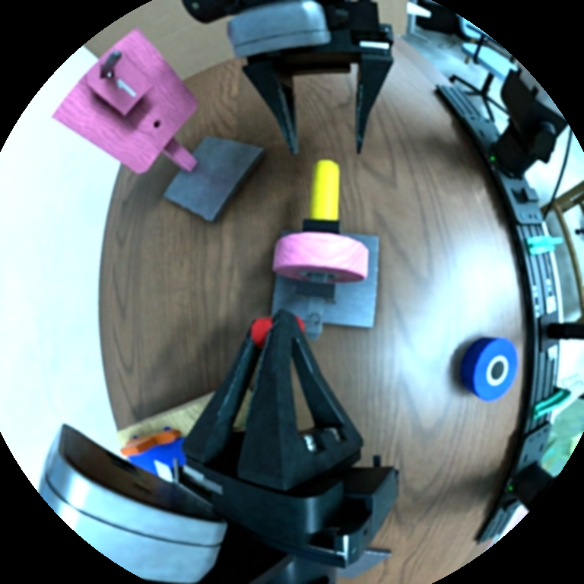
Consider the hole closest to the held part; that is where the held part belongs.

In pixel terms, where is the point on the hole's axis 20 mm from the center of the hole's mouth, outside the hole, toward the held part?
(310, 319)

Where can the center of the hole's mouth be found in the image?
(313, 319)

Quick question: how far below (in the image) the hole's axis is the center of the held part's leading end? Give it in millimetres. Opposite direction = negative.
2.7

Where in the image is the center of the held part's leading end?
(313, 323)

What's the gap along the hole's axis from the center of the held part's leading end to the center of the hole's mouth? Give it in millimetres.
Unclear from nearly end-on: roughly 0 to 14 mm. A look from the side would settle it.

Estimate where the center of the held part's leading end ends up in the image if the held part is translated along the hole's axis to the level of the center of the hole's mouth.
(314, 323)

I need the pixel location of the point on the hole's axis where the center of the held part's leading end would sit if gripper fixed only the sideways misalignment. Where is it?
(313, 319)

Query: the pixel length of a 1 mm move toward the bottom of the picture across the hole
1.4

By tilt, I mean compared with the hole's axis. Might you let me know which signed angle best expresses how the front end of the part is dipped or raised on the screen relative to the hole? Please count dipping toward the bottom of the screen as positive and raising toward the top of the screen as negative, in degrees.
-4°

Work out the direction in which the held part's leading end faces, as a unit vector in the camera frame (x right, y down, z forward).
[0.53, 0.02, 0.85]
